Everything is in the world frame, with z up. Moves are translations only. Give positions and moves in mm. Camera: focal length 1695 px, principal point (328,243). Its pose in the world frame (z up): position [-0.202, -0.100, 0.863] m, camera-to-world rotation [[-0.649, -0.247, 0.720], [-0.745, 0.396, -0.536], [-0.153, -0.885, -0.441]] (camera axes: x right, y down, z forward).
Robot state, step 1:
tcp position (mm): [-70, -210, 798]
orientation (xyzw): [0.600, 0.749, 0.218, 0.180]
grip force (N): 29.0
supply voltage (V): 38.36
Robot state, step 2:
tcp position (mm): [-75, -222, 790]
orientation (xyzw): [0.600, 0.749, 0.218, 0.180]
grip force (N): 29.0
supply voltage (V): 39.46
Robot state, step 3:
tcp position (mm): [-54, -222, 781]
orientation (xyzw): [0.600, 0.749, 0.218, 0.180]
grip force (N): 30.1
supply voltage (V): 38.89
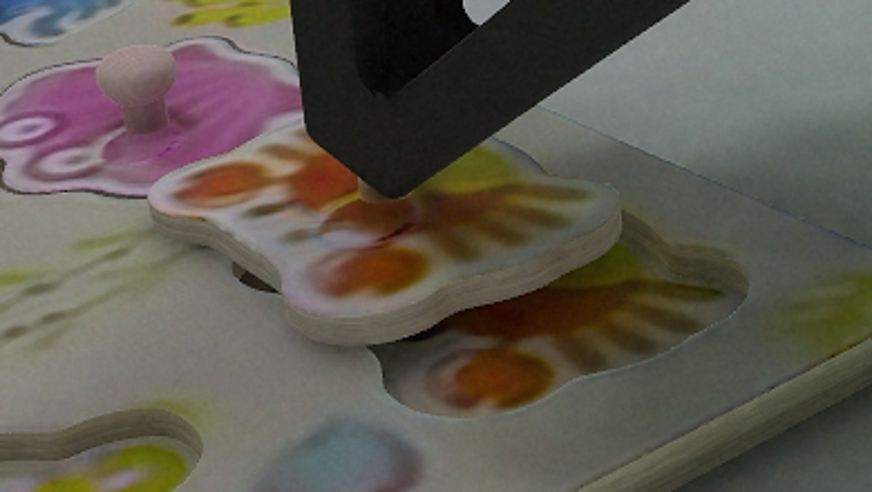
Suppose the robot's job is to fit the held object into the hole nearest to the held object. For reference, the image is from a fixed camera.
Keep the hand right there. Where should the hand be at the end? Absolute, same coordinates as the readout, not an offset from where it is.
[-54, -222, 781]
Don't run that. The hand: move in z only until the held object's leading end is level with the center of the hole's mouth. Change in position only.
[0, 0, -1]
